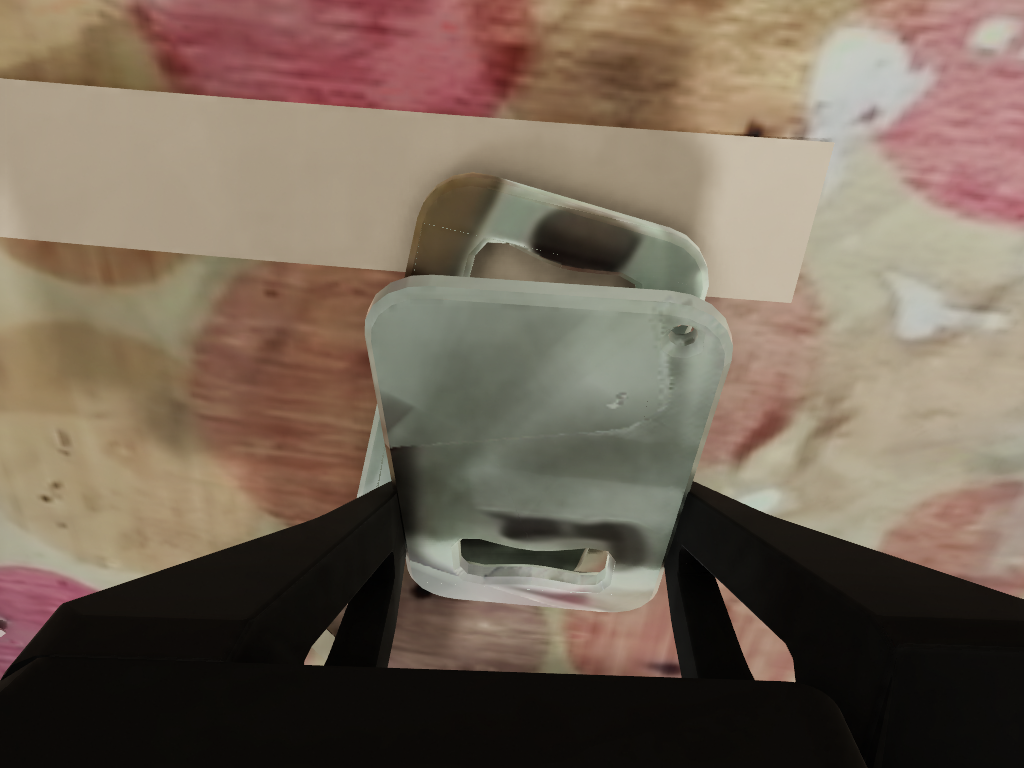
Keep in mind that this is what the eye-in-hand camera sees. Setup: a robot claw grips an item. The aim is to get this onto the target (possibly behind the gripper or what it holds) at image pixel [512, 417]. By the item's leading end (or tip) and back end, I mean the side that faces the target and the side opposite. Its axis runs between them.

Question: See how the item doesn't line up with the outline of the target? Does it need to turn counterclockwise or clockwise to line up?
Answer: clockwise
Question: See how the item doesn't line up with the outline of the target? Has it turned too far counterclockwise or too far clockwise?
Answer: counterclockwise
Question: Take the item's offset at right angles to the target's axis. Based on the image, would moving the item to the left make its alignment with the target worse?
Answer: No
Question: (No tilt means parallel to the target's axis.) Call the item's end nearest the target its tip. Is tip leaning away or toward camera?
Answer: toward
